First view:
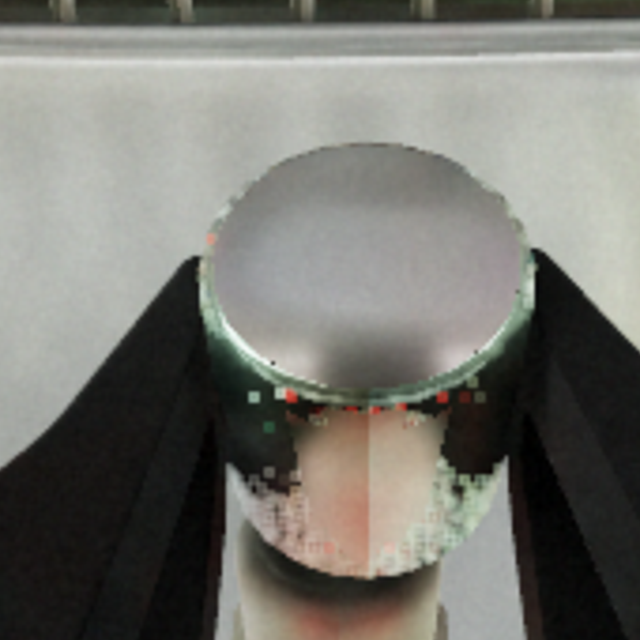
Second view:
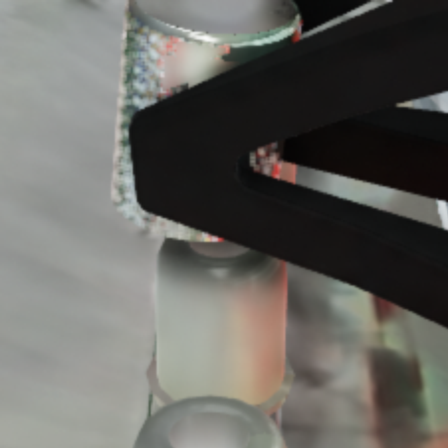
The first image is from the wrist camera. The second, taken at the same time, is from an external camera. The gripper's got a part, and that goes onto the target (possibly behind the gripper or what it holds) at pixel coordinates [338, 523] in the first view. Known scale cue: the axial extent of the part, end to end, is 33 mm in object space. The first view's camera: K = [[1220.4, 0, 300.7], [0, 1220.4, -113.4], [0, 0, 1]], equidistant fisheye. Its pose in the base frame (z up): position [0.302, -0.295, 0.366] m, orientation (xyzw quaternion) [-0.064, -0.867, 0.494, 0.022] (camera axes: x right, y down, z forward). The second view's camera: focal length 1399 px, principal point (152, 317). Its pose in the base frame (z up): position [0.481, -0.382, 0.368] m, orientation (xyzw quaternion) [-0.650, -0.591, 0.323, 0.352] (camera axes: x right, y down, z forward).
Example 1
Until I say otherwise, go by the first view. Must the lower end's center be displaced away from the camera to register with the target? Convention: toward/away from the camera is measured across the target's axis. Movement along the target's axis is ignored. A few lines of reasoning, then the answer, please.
The first view: lower end at (366, 456), target at (338, 523)
The second view: lower end at (193, 199), target at (221, 237)
Let g be the gap along the axis, d the offset away from the first view's camera, and s the offset to the right in the first view
s ≈ 2.5 mm
In the first view it looks 6.6 mm out along the axis: 0.49 g + 0.87 d - 0.02 s = 6.6
In the second view it looks 5.8 mm out along the axis: 0.87 g + 0.01 d + 0.49 s = 5.8
Solving: g = 5.2 mm, d = 4.7 mm
=> no
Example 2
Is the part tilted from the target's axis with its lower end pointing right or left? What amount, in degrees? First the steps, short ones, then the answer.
Lower end at (366, 456)
30 mm back along its center line: (367, 275)
If it were straight, that would be at (371, 249)
The difference has a component of 4.1 px left
At about 13.05 px/mm, that's 4.1 / 13.05 = 0.3 mm
Its top leans asin(0.3 / 30) = 1° that way, so its lower end points right
=> right, 1°
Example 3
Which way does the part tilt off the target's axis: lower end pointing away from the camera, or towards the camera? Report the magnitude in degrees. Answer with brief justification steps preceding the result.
If it were straight, the part would be seen about 33° from end-on
It's seen about 28° from end-on
Its top leans 33 - 28 = 5° towards the camera, so its lower end points away from the camera
=> away, 5°
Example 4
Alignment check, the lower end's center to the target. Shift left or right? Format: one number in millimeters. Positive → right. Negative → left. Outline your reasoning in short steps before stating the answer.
Lower end at (366, 456), target at (338, 523)
Gap along the axis ≈ 5.2 mm
Pushed straight on, it lands at (365, 483)
Its miss has a component of 26.3 px right
Scale that way ≈ 10.37 px/mm
Offset = 26.3 / 10.37 = 2.5 mm
=> -2.5
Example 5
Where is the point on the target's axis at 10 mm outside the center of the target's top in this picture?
(338, 470)
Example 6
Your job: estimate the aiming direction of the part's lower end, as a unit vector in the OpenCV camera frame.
[0.04, 0.81, 0.58]
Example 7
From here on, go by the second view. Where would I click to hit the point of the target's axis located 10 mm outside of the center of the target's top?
(223, 179)
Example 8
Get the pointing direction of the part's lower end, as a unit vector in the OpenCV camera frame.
[-0.08, 0.83, 0.56]
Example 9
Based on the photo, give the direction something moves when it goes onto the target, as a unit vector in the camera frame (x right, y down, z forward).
[0.00, 0.84, 0.54]
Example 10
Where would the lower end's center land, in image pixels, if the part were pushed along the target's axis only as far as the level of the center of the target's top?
(192, 228)
